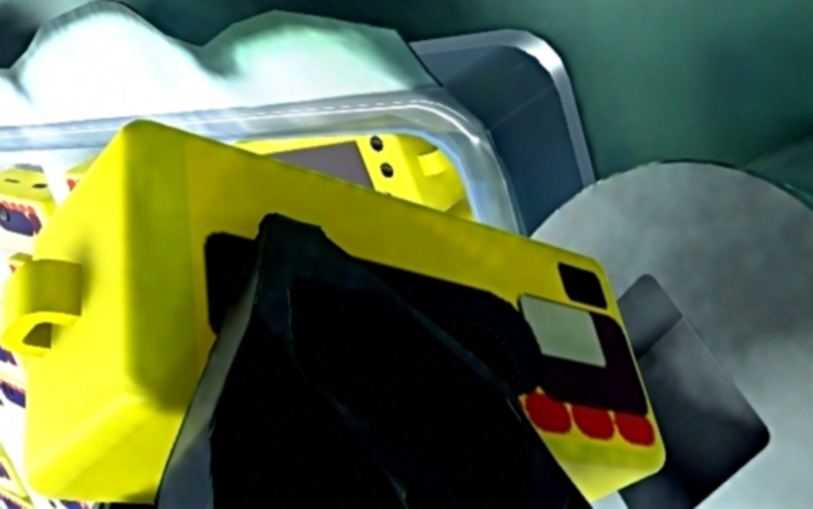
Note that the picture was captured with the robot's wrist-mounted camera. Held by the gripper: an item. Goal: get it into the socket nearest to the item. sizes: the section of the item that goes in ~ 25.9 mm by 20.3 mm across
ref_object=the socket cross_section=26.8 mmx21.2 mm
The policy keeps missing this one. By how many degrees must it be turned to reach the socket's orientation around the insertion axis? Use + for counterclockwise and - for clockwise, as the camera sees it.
15°
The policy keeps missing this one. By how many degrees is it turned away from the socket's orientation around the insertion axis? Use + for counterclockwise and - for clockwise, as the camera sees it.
-15°
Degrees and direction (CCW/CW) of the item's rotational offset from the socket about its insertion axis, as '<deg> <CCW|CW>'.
15 CW
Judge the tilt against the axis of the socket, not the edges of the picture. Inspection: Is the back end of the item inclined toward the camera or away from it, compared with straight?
The back end is inclined 3° away from the camera.
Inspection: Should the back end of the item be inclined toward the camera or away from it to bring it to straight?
The back end should be inclined 3° toward the camera.
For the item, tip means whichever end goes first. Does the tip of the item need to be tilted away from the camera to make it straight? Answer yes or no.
yes
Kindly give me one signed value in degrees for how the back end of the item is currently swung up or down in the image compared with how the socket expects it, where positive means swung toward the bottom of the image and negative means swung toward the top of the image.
-2°
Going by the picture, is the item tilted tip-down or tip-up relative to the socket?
tip-down
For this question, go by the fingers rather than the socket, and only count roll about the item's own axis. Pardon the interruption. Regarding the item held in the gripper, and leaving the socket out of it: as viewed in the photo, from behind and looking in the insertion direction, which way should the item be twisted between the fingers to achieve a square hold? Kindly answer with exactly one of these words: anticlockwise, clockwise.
anticlockwise
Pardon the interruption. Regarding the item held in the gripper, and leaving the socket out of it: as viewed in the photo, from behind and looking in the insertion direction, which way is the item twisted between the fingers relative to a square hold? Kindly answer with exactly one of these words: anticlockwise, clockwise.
clockwise
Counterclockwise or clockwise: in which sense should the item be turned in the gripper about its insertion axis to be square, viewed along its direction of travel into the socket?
Counterclockwise
